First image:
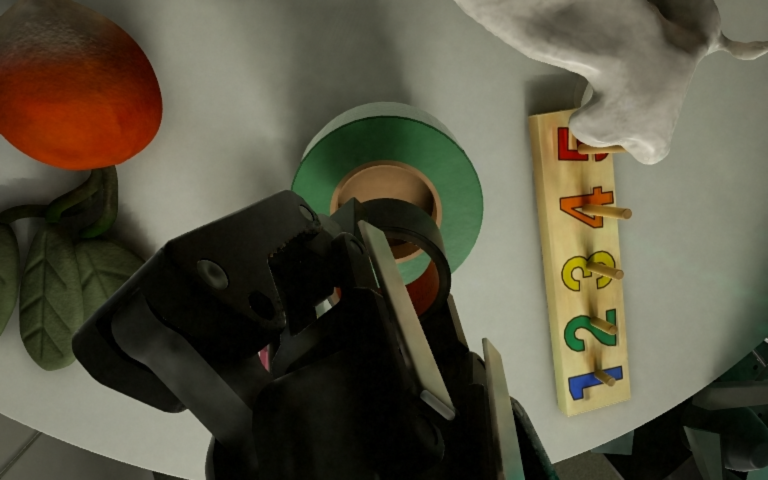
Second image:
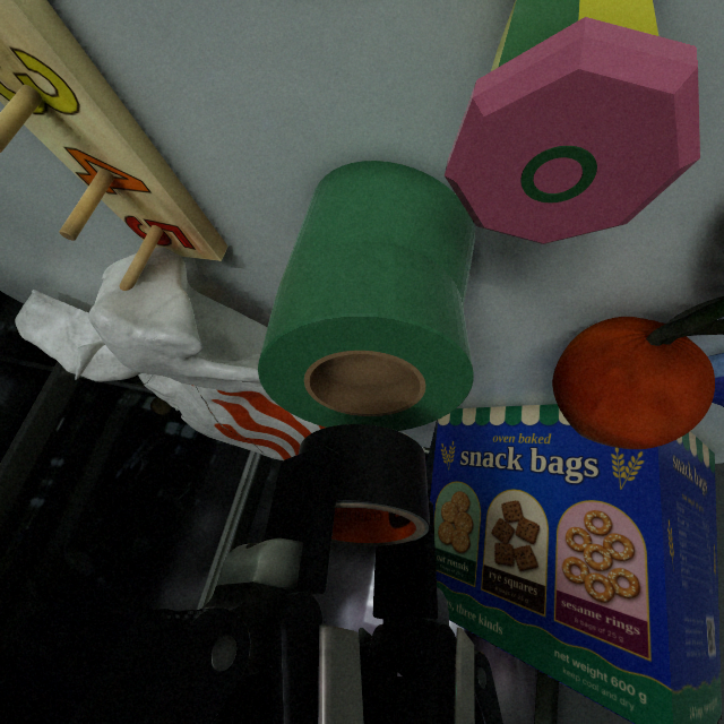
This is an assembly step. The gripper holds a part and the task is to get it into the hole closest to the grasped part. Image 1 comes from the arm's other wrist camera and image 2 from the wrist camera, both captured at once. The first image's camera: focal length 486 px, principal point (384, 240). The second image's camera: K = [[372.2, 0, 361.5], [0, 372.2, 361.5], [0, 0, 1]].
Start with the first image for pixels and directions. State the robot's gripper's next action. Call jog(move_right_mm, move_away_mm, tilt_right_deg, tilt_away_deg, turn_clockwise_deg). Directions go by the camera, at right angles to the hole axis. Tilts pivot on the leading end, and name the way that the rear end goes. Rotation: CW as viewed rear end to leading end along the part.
jog(0.4, -2.9, 0, -4, 0)
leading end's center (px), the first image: (386, 249)
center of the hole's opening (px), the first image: (386, 214)
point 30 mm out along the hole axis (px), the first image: (387, 241)
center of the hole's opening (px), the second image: (364, 387)
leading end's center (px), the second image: (362, 455)
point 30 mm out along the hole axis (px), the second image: (361, 454)
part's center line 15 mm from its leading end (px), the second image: (360, 495)
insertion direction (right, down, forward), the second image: [0.04, -0.81, 0.59]
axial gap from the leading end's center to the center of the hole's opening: 32 mm
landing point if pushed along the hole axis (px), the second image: (365, 383)
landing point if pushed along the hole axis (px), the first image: (385, 220)
